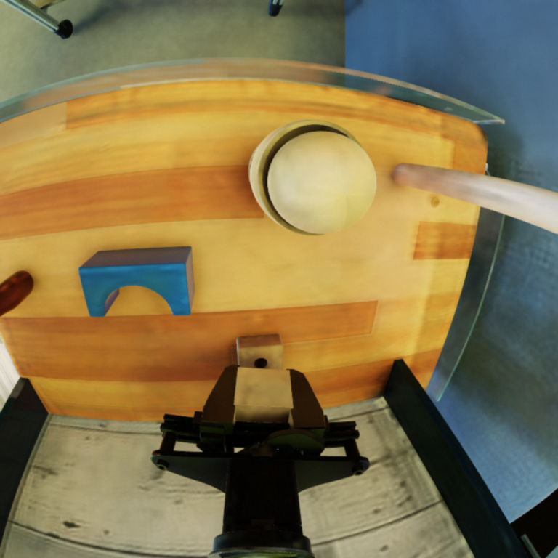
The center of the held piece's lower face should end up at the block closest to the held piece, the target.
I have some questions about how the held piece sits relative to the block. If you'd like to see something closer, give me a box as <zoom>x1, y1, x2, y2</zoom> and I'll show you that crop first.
<zoom>190, 310, 320, 440</zoom>
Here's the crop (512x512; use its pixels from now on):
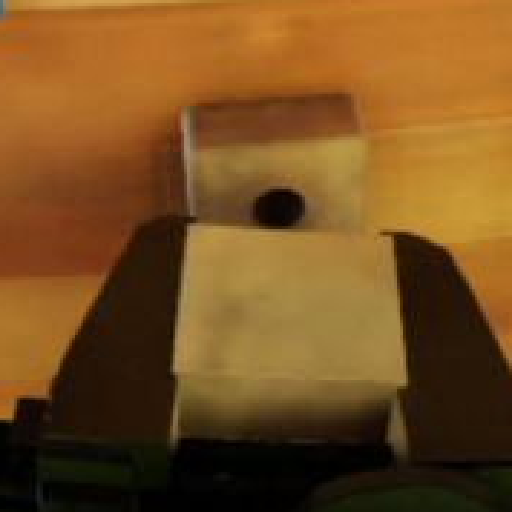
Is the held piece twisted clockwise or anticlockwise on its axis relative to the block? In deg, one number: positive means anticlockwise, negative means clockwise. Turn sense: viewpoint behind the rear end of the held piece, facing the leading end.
-4
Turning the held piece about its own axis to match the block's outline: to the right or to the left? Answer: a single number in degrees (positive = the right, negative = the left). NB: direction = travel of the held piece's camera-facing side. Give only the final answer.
-4
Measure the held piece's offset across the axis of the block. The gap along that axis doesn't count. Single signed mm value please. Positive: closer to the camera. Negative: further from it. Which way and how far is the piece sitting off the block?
3.0
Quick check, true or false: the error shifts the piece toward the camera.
True
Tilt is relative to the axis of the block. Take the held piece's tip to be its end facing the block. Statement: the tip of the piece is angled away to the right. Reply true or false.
true
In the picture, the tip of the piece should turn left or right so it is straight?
left
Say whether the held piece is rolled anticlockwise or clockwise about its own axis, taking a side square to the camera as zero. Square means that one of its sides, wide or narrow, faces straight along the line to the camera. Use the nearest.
Clockwise
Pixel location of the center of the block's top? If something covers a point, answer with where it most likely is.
(280, 212)
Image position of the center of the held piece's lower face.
(284, 298)
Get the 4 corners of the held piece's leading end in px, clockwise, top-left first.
(188, 222), (392, 234), (370, 362), (186, 353)
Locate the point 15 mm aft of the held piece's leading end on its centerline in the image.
(283, 370)
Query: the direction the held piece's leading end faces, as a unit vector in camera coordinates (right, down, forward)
[-0.04, -0.41, 0.91]
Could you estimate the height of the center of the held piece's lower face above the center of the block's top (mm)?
23.2
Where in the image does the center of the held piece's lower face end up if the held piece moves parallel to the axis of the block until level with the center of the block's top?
(265, 202)
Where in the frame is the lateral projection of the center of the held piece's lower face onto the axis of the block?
(300, 308)
